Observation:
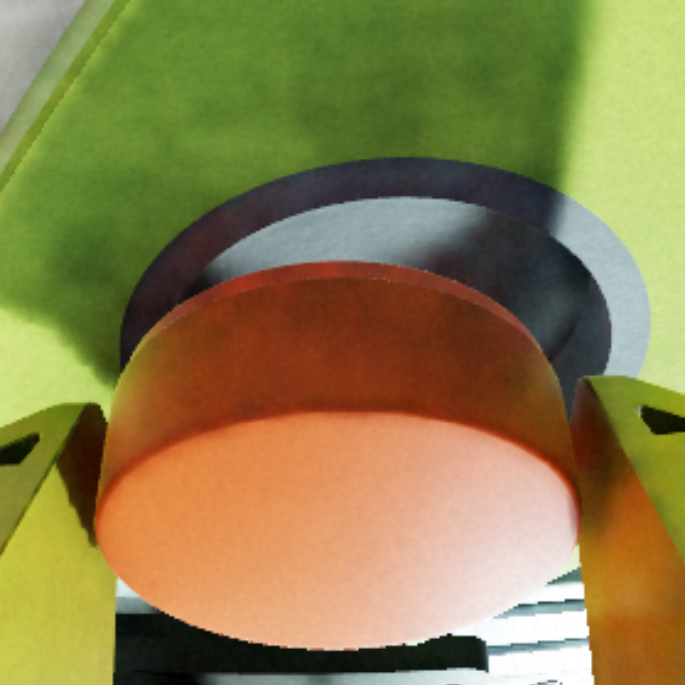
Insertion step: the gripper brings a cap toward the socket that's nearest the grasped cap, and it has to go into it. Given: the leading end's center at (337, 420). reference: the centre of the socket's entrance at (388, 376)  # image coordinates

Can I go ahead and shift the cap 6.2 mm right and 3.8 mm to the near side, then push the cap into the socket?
Yes. It's already straight, so go ahead.

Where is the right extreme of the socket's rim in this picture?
(608, 360)

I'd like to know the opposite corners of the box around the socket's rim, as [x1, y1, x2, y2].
[160, 198, 610, 495]

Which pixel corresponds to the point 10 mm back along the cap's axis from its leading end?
(338, 493)

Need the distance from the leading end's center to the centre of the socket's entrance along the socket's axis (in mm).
3.0

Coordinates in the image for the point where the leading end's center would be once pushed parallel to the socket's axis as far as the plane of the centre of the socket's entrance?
(336, 400)

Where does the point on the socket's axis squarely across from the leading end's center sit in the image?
(390, 397)

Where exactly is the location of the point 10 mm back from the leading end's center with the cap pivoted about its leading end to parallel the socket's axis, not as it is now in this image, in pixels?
(339, 494)

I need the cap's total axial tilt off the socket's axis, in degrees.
1
